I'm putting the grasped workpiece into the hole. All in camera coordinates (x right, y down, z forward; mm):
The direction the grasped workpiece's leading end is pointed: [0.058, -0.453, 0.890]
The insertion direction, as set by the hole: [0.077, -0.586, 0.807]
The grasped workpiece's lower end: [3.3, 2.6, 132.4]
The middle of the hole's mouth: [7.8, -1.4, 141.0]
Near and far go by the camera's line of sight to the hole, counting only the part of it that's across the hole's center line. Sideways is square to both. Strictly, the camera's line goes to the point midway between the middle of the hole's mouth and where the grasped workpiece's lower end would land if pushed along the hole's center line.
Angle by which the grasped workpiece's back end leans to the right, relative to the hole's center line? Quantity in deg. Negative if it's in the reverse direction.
1

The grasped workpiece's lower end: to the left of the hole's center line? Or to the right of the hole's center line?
left

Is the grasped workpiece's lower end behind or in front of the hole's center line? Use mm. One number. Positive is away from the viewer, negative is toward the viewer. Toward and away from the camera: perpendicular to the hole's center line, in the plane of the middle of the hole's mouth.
-1.6

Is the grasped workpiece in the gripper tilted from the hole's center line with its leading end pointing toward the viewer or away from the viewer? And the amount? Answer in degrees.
9° away
